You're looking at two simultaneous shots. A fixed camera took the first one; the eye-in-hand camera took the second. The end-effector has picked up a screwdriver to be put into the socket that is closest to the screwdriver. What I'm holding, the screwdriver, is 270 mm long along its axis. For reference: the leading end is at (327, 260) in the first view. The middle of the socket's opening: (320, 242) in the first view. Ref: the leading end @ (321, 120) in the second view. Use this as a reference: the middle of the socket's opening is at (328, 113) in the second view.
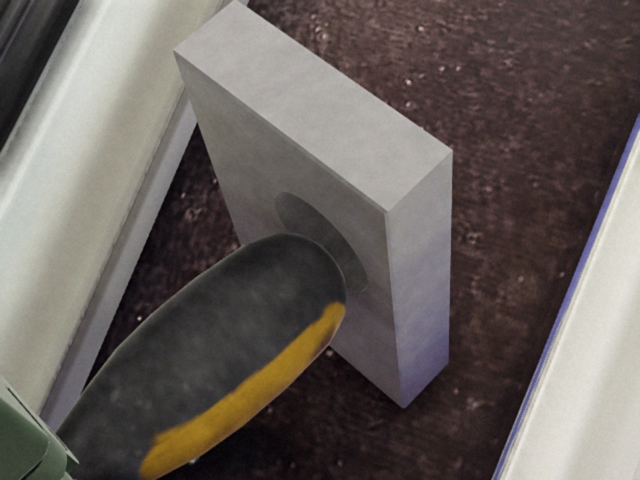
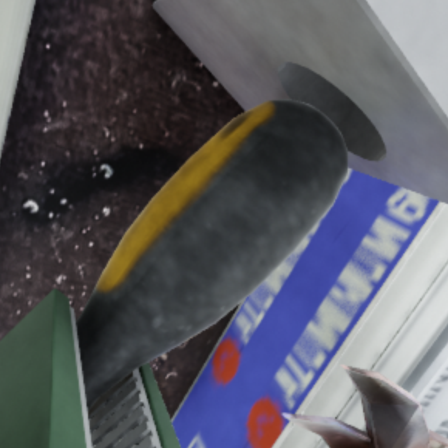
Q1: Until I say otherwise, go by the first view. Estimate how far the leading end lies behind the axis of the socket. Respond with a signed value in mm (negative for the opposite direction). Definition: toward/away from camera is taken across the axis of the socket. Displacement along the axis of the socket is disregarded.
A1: 3.5
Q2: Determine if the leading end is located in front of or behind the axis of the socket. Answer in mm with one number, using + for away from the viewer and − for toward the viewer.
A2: 3.5
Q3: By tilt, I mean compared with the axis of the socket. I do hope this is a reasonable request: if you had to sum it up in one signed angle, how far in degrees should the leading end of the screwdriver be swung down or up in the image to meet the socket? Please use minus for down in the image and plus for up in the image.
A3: +3°
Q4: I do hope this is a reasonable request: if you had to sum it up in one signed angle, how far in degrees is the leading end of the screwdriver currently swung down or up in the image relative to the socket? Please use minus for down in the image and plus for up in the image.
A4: -3°
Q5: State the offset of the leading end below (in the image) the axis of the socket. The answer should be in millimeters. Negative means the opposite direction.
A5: 4.1
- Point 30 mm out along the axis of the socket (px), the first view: (227, 330)
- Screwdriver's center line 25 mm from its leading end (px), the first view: (248, 327)
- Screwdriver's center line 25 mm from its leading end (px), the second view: (246, 198)
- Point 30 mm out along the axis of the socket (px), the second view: (231, 210)
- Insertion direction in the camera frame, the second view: [0.69, -0.71, -0.14]
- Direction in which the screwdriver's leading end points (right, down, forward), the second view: [0.69, -0.72, -0.05]
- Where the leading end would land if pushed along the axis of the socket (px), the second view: (323, 118)
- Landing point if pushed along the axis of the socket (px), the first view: (329, 258)
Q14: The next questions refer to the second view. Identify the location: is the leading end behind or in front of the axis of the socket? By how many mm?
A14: 5.4 mm behind
